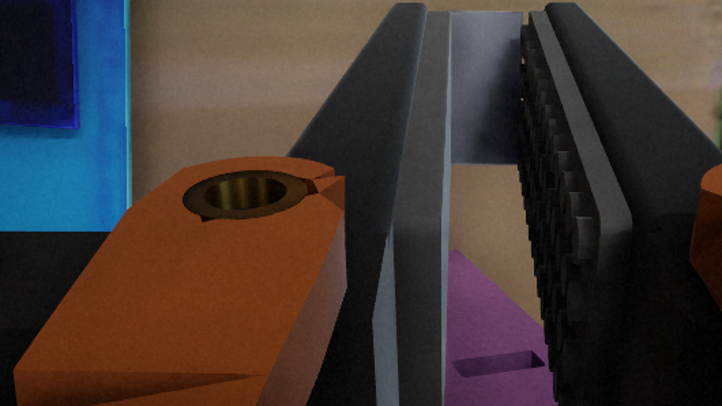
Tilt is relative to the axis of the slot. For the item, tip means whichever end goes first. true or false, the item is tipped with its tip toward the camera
true
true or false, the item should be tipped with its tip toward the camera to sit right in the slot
false
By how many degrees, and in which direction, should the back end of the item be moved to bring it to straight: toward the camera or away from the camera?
10.5°, toward the camera
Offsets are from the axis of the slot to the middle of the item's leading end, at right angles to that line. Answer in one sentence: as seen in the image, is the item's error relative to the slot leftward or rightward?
Its error is leftward.
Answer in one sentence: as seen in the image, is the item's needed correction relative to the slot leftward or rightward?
Its needed correction is rightward.
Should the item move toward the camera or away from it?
away
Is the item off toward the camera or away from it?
toward
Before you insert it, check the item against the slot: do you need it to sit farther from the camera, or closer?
Farther
